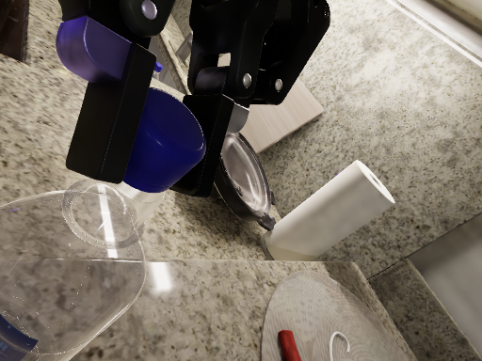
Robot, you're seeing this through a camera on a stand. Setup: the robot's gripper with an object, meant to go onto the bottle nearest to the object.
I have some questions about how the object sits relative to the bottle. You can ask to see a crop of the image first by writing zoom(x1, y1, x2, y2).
zoom(50, 110, 200, 260)
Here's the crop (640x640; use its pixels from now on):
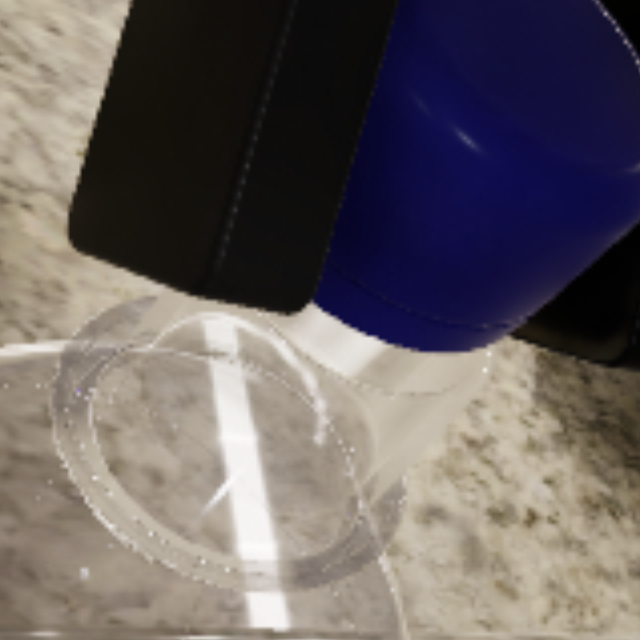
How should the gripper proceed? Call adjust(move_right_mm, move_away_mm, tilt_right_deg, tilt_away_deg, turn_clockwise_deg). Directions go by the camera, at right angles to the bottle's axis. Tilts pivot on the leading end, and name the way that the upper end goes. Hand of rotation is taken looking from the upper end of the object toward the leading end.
adjust(3.8, 0.3, -6, 5, 0)
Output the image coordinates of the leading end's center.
(382, 193)
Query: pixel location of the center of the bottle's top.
(366, 289)
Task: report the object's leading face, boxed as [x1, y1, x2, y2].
[199, 39, 533, 355]
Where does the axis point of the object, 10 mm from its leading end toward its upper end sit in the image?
(458, 121)
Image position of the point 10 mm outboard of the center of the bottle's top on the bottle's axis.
(432, 211)
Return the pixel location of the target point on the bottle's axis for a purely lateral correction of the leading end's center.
(423, 221)
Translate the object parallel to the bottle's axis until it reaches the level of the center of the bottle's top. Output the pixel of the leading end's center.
(326, 262)
